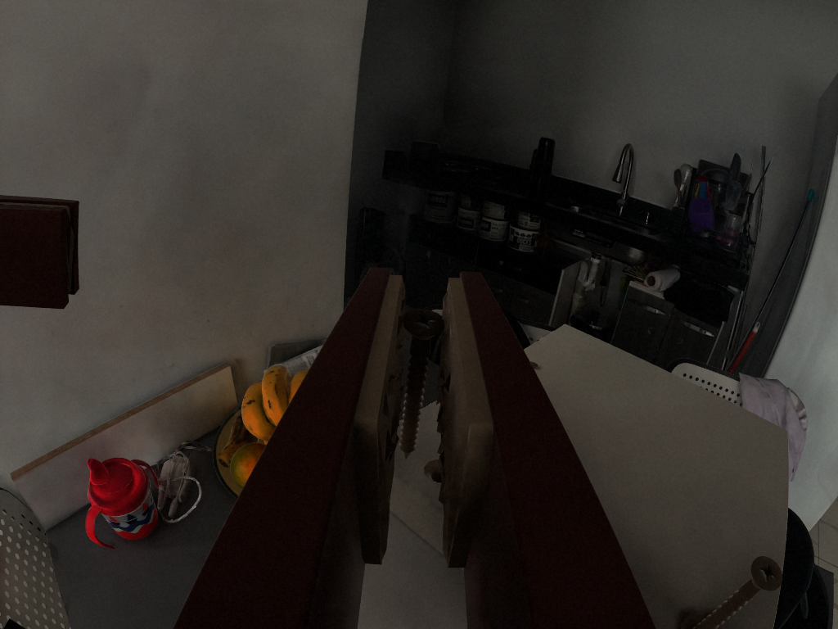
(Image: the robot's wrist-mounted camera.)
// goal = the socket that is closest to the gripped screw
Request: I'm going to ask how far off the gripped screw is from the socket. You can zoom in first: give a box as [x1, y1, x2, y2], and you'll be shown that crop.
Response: [310, 310, 530, 530]
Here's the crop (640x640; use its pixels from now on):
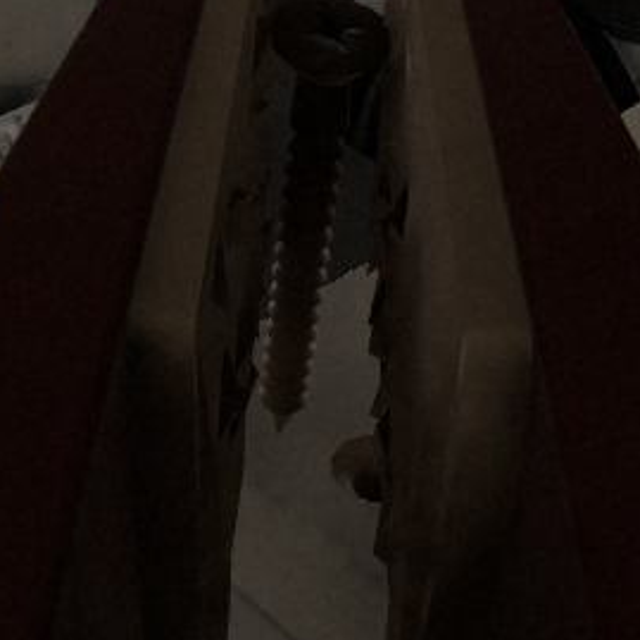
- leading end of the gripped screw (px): (278, 435)
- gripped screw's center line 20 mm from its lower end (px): (302, 245)
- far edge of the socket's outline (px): (382, 440)
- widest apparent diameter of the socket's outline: 81 px
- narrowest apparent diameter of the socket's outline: 58 px
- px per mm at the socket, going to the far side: 8.9
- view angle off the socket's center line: 44°
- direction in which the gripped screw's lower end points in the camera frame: [-0.10, 0.84, 0.53]
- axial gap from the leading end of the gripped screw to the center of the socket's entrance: 5.1 mm
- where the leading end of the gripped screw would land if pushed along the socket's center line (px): (272, 479)
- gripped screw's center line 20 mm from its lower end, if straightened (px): (305, 222)
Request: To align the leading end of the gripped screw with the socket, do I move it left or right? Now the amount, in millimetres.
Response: 8.1 mm right
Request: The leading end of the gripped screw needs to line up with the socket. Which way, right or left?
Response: right
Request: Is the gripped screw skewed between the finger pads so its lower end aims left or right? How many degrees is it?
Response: 4° left
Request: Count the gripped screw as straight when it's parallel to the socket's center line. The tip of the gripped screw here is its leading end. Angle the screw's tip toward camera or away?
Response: toward
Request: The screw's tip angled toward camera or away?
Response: away
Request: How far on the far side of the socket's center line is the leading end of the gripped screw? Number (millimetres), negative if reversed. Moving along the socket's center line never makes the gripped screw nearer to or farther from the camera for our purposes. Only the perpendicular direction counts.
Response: -3.0
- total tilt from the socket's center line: 7°
